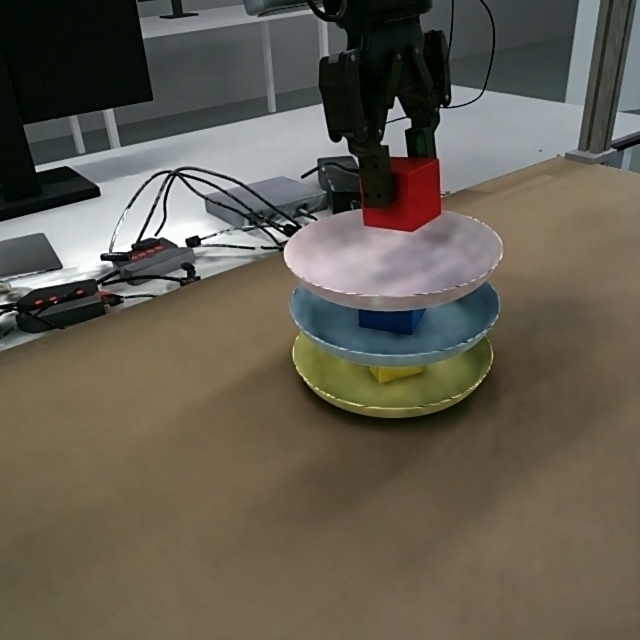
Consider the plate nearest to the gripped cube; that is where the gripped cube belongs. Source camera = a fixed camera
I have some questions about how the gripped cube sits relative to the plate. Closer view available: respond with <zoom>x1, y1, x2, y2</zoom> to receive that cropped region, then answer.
<zoom>230, 20, 600, 390</zoom>
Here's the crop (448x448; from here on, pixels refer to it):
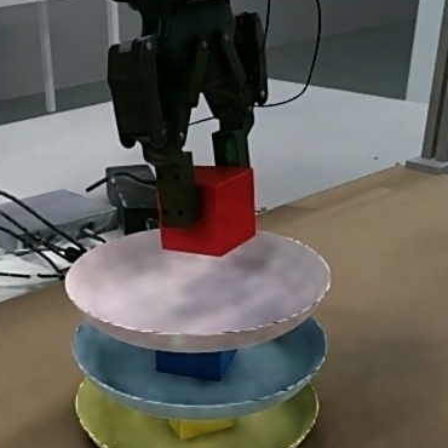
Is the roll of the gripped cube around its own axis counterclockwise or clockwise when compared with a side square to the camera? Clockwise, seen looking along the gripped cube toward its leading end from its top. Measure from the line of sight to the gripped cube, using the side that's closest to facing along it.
clockwise
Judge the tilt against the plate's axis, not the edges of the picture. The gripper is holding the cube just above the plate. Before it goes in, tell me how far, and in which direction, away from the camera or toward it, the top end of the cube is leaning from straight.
4 degrees, away from the camera
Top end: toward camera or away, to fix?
toward
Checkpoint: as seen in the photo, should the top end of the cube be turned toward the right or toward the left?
right
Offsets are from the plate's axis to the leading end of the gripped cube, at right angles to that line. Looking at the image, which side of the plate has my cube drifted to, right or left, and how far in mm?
Right, 10 mm
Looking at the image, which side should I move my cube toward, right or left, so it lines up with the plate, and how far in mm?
Left, 10 mm
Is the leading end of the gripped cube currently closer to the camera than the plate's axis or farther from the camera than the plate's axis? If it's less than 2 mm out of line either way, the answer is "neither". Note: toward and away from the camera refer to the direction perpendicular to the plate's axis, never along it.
farther
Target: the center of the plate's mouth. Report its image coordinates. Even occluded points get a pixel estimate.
(194, 273)
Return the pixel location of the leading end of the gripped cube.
(209, 243)
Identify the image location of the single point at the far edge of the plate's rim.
(195, 227)
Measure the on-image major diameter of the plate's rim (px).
259
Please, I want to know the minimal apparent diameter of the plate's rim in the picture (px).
106
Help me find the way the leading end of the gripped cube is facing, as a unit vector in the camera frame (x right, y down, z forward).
[0.12, 0.89, 0.44]
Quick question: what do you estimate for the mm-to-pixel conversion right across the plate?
1.4
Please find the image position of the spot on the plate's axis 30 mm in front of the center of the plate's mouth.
(194, 233)
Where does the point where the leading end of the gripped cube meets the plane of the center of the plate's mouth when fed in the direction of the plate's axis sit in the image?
(208, 264)
